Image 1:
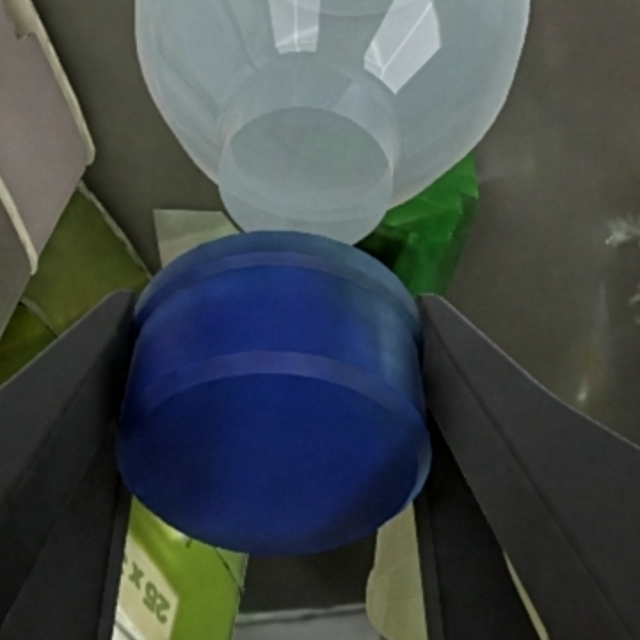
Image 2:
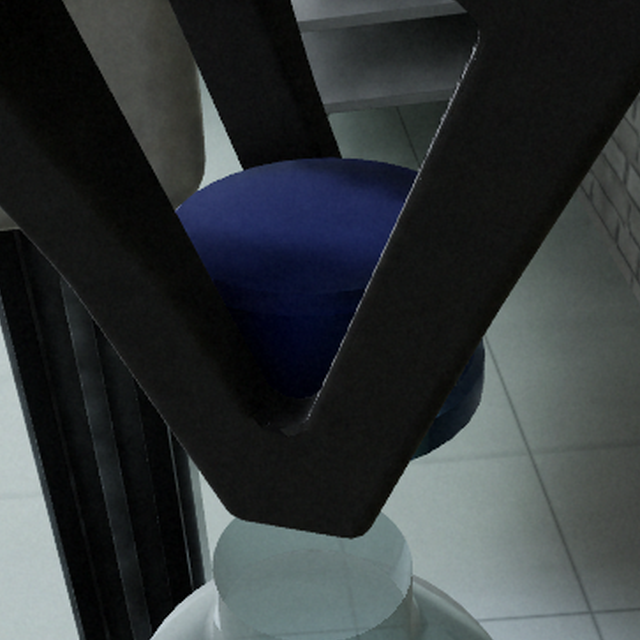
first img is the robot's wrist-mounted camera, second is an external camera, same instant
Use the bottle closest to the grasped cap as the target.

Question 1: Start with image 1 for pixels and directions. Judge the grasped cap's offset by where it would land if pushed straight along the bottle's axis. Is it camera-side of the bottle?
No.
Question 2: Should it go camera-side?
Yes.
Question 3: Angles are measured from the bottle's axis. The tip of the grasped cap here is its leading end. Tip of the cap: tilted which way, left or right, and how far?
4.7° to the left
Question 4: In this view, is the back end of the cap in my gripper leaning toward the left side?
No
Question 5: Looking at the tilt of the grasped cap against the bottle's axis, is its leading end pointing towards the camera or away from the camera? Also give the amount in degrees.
1.4° away
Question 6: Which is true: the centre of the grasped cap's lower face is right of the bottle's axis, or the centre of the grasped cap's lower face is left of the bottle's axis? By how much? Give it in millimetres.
0.4 mm left
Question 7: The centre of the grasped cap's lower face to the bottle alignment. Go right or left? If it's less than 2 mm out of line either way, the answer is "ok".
ok
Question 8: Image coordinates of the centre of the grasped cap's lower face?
(276, 348)
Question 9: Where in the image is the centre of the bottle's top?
(304, 184)
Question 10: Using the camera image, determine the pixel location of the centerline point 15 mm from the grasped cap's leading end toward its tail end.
(273, 440)
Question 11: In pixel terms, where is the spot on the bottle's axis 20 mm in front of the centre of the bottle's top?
(292, 267)
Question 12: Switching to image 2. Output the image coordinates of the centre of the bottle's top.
(310, 561)
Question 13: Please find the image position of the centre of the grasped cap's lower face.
(320, 376)
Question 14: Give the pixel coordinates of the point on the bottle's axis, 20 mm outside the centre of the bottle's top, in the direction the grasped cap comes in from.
(304, 450)
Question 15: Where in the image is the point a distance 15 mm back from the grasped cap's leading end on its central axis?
(315, 260)
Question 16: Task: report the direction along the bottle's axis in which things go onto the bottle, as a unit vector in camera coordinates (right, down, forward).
[0.14, 0.79, 0.59]
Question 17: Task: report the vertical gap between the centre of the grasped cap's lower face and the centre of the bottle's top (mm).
32.8
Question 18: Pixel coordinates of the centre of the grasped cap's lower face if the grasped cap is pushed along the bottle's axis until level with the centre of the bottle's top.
(329, 568)
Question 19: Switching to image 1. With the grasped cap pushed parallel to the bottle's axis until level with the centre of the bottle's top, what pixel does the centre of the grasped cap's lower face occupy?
(299, 198)
